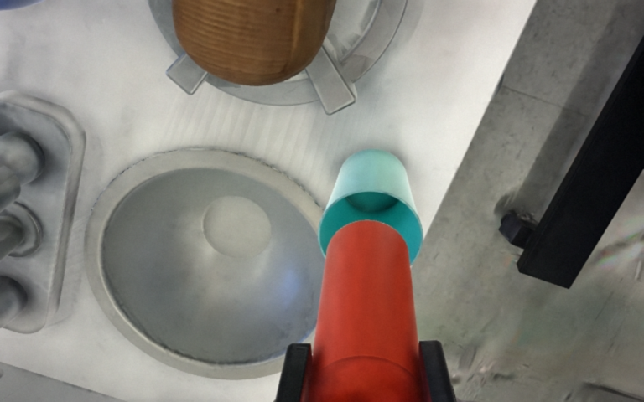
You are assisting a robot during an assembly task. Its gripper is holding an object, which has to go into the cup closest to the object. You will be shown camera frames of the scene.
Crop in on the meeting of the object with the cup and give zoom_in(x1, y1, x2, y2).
zoom_in(200, 52, 550, 402)
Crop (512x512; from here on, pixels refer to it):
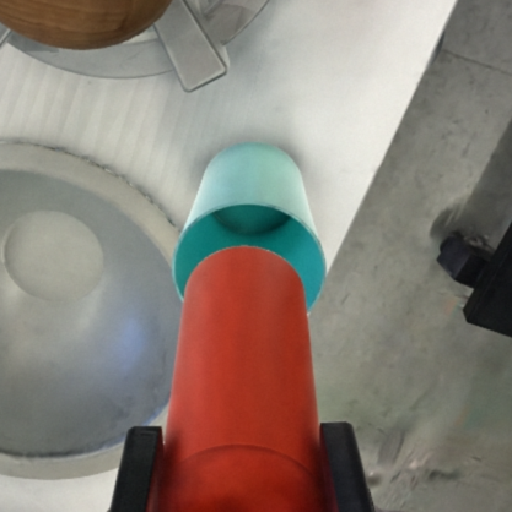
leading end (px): (244, 296)
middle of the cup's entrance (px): (248, 271)
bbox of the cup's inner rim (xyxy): [175, 204, 323, 334]
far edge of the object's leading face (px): (242, 345)
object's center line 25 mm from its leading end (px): (243, 346)
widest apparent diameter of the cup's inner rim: 148 px
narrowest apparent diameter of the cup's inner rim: 129 px
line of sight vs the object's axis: 32°
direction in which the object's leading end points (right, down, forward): [0.07, -0.45, 0.89]
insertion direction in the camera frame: [0.09, -0.42, 0.90]
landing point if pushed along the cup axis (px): (246, 251)
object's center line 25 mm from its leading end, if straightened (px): (242, 344)

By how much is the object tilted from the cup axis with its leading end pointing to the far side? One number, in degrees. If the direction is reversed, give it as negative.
-2

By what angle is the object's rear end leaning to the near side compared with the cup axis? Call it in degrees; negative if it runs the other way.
-2

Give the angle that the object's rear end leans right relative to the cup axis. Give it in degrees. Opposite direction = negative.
1

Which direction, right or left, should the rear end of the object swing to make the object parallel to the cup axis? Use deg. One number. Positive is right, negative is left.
-1

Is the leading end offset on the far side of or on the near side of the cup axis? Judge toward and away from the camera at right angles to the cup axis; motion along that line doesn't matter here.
near side

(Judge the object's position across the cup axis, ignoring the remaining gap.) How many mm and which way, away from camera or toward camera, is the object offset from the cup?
7 mm toward the camera.
